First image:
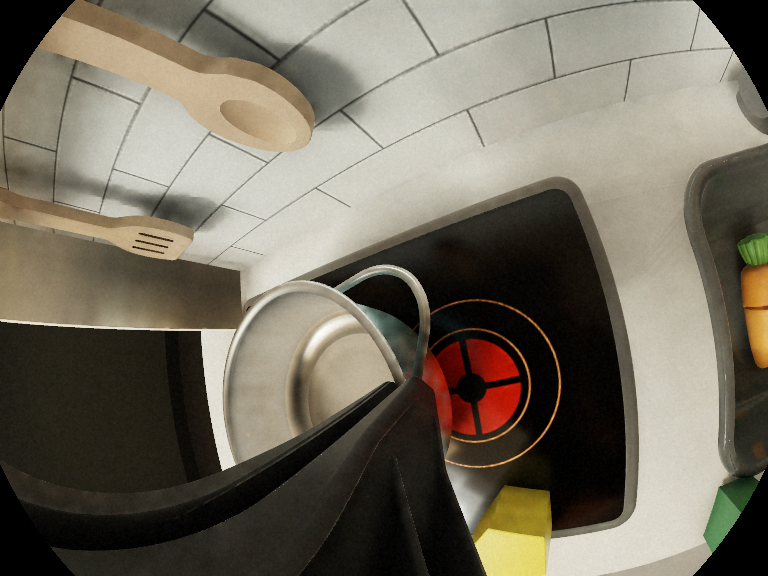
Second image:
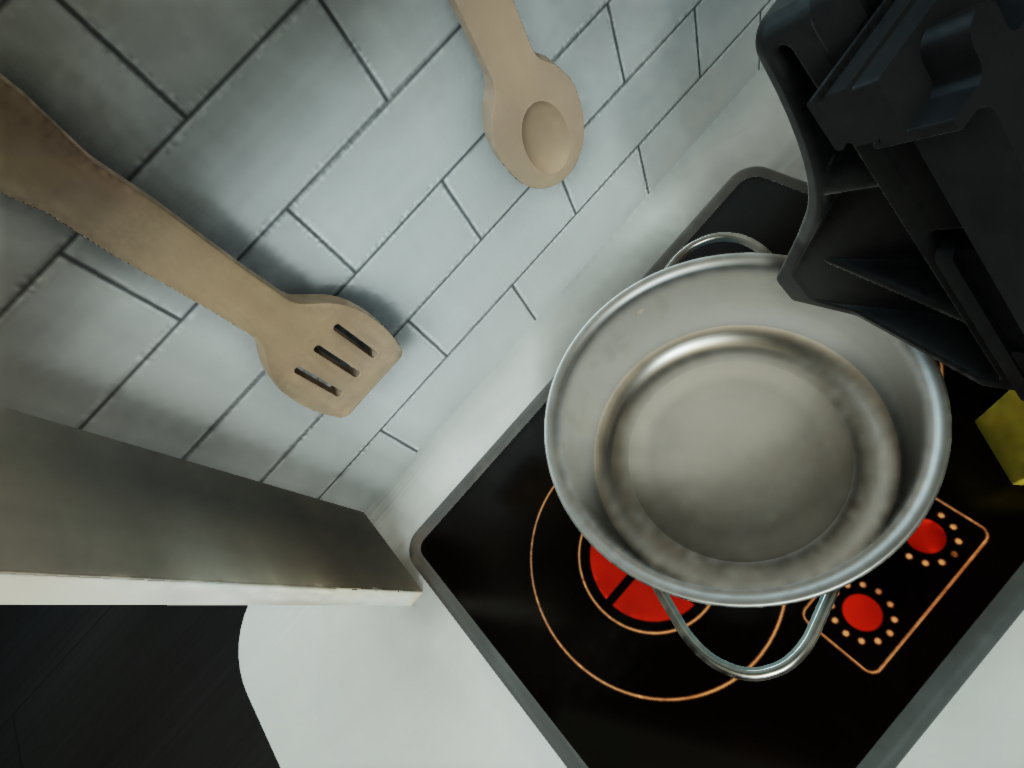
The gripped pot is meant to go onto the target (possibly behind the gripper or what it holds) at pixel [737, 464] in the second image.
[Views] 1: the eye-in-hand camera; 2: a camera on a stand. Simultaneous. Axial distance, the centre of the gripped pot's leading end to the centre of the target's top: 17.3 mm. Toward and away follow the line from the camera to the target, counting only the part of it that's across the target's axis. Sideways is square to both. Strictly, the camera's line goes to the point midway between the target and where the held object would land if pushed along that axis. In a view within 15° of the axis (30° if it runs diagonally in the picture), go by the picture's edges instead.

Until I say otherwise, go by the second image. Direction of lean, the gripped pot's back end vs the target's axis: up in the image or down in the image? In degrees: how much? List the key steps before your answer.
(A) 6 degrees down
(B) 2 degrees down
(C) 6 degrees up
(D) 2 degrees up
Leading end at (731, 454)
50 mm back along its center line: (716, 409)
If it were straight, that would be at (727, 413)
The difference has a component of 5.5 px up in the image
At about 2.87 px/mm, that's 5.5 / 2.87 = 1.9 mm
Its back end leans asin(1.9 / 50) = 2° that way, so its leading end points down in the image
So: D
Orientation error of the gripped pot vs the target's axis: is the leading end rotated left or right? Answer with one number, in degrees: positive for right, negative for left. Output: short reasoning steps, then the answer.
Leading end at (731, 454)
50 mm back along its center line: (716, 409)
If it were straight, that would be at (727, 413)
The difference has a component of 9.8 px left
At about 3.25 px/mm, that's 9.8 / 3.25 = 3.0 mm
Its back end leans asin(3.0 / 50) = 3° that way, so its leading end points right
So: +3
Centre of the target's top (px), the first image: (380, 404)
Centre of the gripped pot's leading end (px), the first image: (360, 408)
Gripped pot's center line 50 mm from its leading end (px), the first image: (289, 423)
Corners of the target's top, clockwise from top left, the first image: (245, 307), (564, 183), (623, 518), (277, 498)
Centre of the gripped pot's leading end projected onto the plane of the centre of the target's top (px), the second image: (732, 465)
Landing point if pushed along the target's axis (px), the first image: (377, 402)
